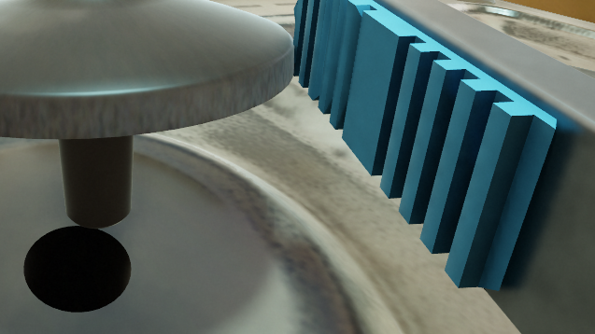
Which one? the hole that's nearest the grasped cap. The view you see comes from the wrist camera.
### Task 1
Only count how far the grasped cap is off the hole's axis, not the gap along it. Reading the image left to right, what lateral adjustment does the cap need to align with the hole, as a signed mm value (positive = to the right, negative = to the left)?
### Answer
-3 mm

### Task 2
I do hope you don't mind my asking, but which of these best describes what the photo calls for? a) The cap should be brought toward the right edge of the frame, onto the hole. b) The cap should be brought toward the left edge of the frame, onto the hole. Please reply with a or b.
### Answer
b

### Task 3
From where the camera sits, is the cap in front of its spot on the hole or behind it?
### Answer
behind

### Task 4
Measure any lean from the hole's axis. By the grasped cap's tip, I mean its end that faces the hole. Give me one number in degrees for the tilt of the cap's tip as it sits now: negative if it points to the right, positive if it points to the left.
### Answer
-7°

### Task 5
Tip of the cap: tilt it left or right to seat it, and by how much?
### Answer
Left by 7°

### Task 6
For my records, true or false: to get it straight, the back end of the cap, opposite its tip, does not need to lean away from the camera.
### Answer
True
